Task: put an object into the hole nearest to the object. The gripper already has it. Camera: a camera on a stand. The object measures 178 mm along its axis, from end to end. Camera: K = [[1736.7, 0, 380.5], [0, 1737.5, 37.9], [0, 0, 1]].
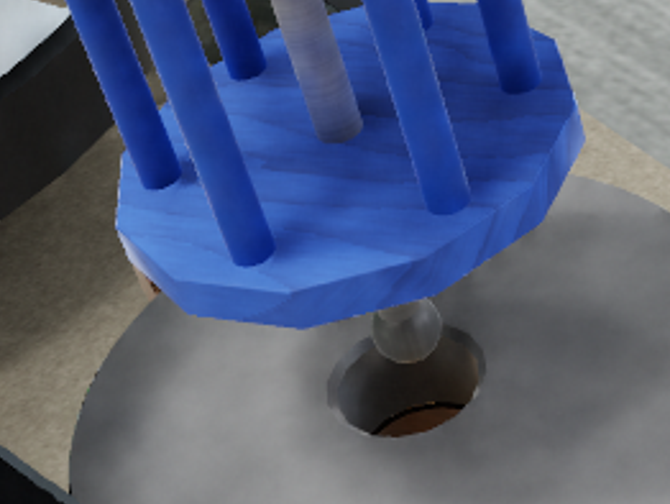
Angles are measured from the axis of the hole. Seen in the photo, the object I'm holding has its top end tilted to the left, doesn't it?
Yes
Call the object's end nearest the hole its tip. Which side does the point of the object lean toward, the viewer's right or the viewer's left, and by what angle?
The viewer's right, 2.2°
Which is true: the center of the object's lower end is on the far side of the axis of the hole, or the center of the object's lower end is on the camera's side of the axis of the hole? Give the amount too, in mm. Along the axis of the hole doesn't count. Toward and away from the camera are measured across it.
Far side, 0.8 mm
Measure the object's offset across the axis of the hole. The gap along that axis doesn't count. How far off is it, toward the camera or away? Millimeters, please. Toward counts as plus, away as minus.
-0.8 mm
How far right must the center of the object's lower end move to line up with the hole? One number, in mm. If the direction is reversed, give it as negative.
-1.8
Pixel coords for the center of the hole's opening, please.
[405, 378]
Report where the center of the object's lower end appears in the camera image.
[414, 353]
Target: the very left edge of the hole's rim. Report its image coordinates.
[332, 399]
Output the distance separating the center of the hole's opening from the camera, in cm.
20.2 cm
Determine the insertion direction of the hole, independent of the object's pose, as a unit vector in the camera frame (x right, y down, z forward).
[0.22, 0.84, 0.50]
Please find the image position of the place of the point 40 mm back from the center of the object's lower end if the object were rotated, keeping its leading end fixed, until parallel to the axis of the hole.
[333, 61]
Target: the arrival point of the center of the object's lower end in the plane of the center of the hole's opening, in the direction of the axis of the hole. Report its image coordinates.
[419, 369]
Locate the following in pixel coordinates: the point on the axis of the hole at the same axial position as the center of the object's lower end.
[401, 361]
